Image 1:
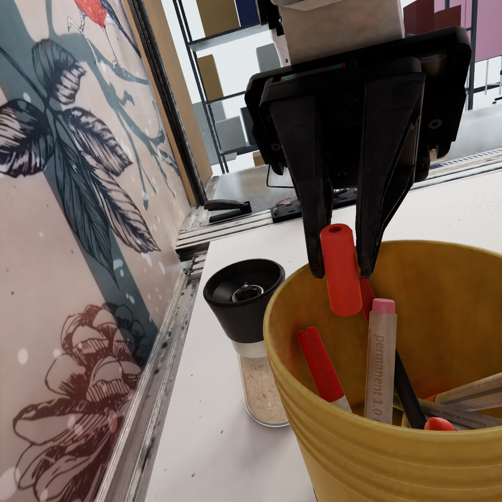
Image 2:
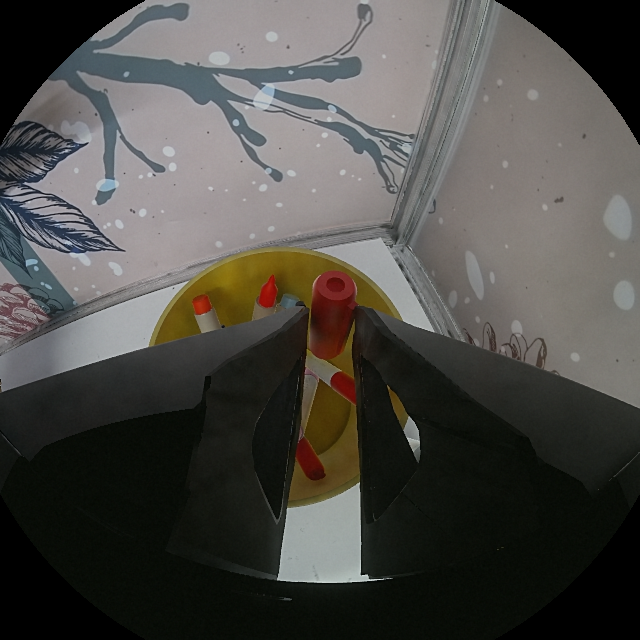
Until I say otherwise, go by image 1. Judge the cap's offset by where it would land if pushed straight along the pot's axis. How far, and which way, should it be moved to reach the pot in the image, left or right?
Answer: 21.3 mm right
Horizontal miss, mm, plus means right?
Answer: -21.3 mm
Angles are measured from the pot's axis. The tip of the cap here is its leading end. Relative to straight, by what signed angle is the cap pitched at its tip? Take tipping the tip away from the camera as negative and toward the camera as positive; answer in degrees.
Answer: -3°
